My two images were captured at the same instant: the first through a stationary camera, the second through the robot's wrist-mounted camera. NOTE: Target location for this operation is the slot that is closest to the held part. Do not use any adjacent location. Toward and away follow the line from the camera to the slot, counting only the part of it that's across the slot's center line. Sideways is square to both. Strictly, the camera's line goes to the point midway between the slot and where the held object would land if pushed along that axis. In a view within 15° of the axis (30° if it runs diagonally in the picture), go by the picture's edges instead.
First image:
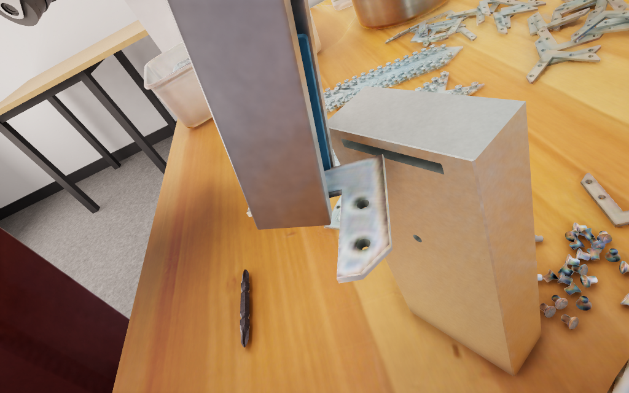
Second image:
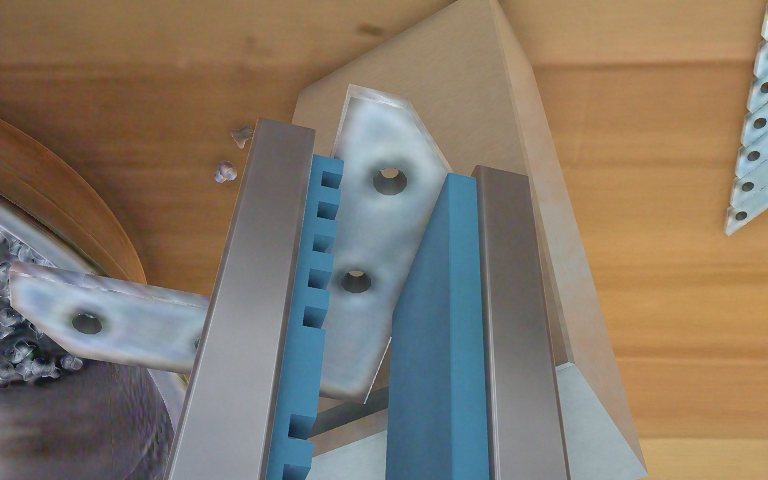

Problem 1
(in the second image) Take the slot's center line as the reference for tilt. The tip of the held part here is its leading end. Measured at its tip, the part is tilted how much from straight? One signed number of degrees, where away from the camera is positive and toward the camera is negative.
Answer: +4°

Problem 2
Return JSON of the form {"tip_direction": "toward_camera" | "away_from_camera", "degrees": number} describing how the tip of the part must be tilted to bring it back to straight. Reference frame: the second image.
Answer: {"tip_direction": "toward_camera", "degrees": 4}

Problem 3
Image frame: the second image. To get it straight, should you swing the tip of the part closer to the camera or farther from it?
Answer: closer
